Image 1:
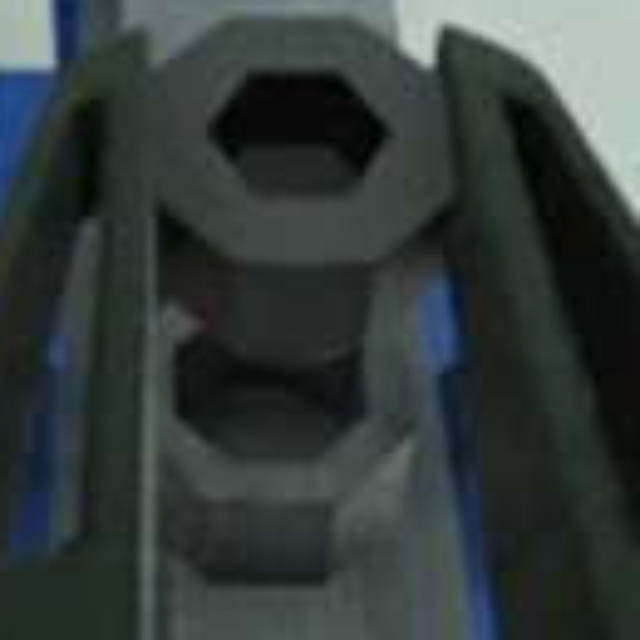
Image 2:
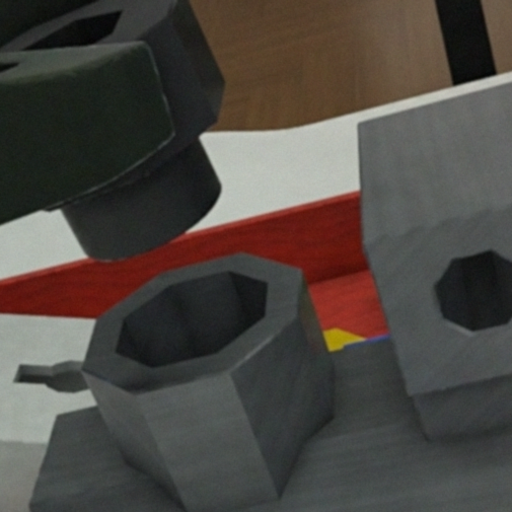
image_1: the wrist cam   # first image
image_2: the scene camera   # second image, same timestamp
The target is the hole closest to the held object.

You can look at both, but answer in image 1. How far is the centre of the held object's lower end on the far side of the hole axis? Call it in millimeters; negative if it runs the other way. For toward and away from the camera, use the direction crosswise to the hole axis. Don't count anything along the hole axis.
0.2
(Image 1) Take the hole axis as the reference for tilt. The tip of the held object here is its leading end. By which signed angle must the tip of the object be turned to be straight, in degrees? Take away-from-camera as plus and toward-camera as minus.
-5°
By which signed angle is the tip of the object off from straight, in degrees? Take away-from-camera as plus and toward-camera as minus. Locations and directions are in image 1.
+5°
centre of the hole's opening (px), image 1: [268, 381]
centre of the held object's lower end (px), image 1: [282, 286]
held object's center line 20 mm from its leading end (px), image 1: [298, 139]
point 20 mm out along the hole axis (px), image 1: [282, 238]
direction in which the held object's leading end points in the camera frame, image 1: [0.00, 0.64, 0.77]
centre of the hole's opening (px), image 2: [192, 317]
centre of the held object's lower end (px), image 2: [152, 218]
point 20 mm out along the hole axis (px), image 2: [130, 164]
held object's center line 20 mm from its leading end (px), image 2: [67, 52]
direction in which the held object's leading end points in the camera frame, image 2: [0.37, 0.78, 0.51]
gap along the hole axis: 13.5 mm
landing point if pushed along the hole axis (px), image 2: [193, 319]
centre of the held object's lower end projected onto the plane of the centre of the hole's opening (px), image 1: [273, 379]
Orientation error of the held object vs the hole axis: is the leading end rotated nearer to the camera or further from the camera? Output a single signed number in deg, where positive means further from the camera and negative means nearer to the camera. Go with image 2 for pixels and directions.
-2
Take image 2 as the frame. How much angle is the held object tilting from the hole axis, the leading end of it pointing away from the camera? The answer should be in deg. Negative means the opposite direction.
-2
